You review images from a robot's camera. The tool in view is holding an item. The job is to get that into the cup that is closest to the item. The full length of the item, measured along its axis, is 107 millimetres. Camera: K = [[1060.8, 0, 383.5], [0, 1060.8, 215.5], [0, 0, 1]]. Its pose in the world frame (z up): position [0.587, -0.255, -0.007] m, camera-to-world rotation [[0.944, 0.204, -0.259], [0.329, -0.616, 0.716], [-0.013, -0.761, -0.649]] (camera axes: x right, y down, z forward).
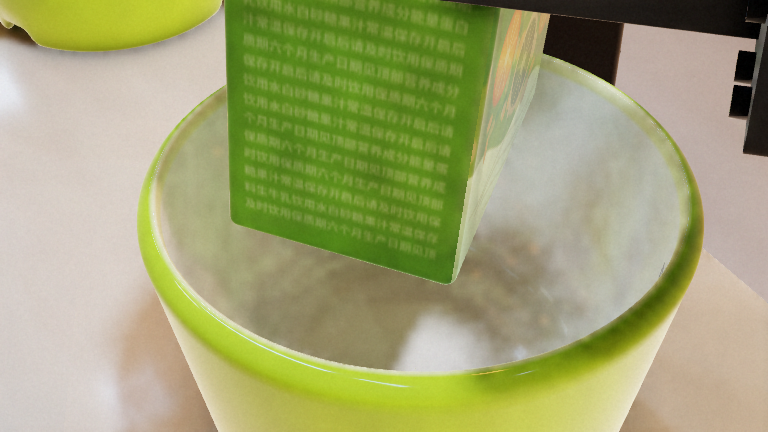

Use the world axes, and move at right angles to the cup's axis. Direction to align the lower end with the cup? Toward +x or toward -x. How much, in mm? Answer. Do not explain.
4 mm +x
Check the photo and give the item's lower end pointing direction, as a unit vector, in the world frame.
[-0.08, -0.03, -1.00]
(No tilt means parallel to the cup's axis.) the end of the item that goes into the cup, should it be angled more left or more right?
right
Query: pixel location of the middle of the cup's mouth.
(418, 172)
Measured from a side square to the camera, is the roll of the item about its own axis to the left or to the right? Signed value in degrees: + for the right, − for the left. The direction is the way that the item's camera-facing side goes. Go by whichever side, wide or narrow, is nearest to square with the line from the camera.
-15
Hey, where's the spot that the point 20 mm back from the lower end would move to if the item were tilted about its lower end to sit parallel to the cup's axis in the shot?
(394, 67)
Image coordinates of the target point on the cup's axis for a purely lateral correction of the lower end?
(418, 156)
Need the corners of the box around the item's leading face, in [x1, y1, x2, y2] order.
[226, 50, 534, 291]
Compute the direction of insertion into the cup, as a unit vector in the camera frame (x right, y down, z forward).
[0.01, 0.76, 0.65]
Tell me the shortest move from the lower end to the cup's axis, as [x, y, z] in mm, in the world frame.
[4.5, 1.0, 0.0]
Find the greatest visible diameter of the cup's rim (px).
526
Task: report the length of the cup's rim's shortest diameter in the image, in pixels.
332
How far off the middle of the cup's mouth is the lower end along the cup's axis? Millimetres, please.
4 mm
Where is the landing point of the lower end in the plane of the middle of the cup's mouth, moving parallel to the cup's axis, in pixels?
(395, 171)
